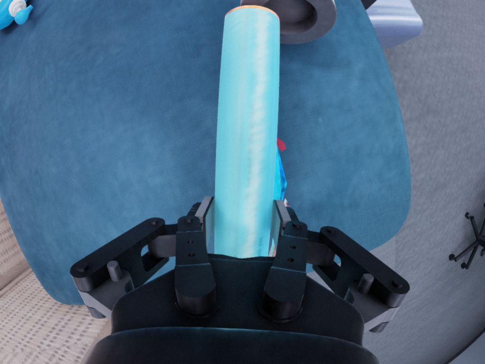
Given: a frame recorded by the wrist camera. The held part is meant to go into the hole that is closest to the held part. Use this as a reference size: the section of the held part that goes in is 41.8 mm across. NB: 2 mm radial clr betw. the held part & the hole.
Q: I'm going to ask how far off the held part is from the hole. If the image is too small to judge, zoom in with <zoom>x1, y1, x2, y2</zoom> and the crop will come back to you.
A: <zoom>90, 0, 360, 270</zoom>
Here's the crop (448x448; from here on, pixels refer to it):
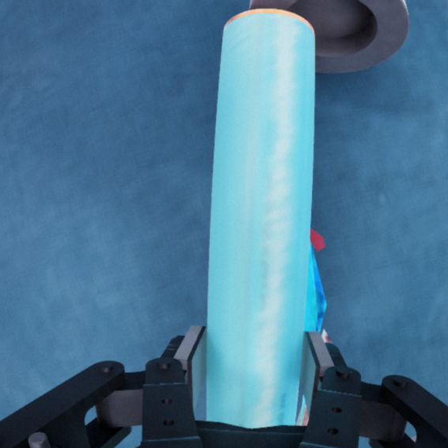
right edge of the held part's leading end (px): (314, 33)
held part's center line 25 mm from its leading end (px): (267, 77)
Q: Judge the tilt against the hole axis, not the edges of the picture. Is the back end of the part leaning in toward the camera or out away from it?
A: away
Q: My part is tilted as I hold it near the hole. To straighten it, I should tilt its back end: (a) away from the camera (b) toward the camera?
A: b
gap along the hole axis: 6.8 mm
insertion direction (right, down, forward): [0.06, -1.00, 0.03]
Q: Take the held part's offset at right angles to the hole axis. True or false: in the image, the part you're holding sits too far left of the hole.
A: True
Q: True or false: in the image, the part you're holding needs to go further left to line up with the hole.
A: False
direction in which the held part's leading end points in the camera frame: [0.05, -0.98, -0.17]
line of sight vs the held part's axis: 56.6 degrees
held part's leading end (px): (269, 32)
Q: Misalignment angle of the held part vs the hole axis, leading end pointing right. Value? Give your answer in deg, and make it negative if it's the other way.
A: 0.8
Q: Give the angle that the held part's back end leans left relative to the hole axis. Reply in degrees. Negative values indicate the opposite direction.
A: 0.8
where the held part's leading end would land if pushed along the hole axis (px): (269, 23)
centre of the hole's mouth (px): (329, 27)
